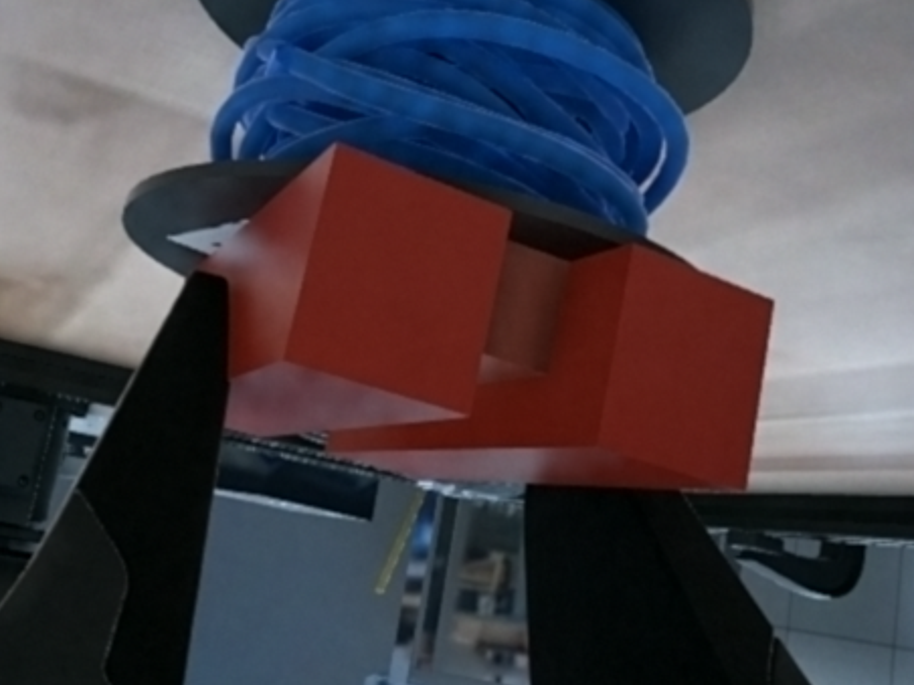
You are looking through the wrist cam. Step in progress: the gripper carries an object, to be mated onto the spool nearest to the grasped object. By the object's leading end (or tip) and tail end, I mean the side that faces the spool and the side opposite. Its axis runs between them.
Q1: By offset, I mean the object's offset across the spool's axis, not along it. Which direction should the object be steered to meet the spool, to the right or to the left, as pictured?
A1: It should be steered to the left.
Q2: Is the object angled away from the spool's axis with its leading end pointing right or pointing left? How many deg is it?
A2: Right, 2 degrees
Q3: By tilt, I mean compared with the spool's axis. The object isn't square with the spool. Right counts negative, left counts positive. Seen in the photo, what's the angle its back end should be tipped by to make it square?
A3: -2°
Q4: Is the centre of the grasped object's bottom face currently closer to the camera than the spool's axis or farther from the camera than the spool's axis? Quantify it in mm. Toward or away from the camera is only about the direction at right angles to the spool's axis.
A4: Closer, 9 mm
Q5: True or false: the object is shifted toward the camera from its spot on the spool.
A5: True
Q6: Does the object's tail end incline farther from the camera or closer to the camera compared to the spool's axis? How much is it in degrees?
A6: 0 degrees
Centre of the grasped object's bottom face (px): [427, 286]
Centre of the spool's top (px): [415, 291]
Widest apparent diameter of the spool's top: 605 px
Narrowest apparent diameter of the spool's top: 154 px
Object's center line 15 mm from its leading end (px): [398, 415]
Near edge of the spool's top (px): [430, 194]
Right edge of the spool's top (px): [708, 343]
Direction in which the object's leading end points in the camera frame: [0.21, -0.95, 0.21]
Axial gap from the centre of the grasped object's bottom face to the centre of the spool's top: 2 mm
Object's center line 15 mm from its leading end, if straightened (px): [403, 416]
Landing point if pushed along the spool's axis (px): [429, 273]
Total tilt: 2 degrees
